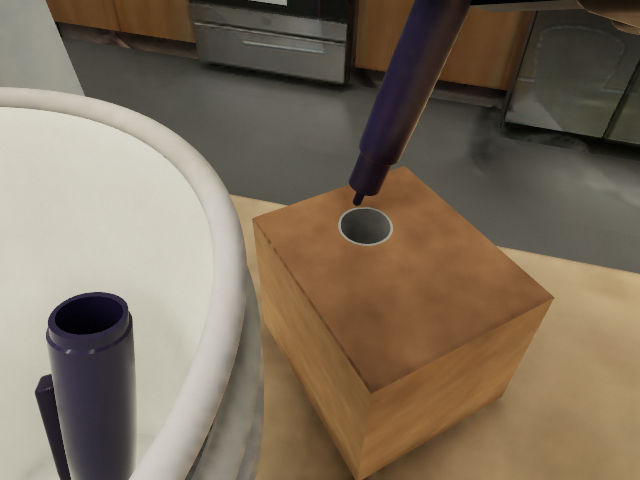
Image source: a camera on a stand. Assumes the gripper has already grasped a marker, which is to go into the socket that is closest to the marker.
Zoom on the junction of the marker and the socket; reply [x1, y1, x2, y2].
[210, 50, 450, 290]
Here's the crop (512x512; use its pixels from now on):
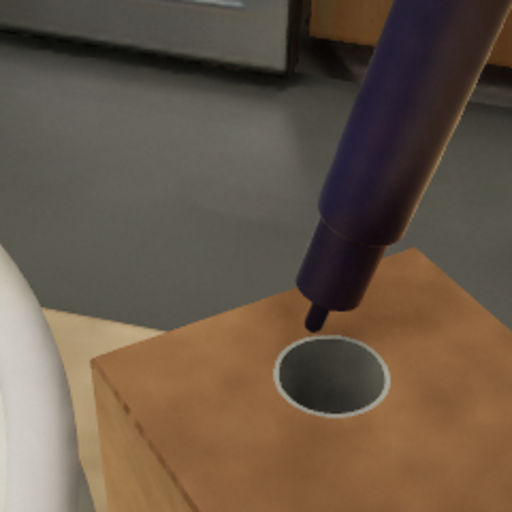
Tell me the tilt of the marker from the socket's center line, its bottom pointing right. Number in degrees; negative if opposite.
-15.3
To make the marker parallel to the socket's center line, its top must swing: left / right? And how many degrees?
Left, 15.3°
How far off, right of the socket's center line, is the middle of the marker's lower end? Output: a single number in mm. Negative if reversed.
-3.3
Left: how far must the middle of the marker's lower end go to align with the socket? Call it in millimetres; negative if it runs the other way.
-3.3
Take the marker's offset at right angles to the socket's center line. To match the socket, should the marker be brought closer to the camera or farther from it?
Closer
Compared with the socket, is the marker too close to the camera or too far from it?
Too far
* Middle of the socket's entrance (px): (331, 374)
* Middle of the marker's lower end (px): (310, 330)
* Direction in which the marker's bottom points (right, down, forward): [-0.27, 0.69, 0.67]
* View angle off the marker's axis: 53.0°
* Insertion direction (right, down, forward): [-0.01, 0.72, 0.70]
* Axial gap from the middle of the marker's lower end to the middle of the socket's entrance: 2.4 mm
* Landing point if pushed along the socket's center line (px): (309, 343)
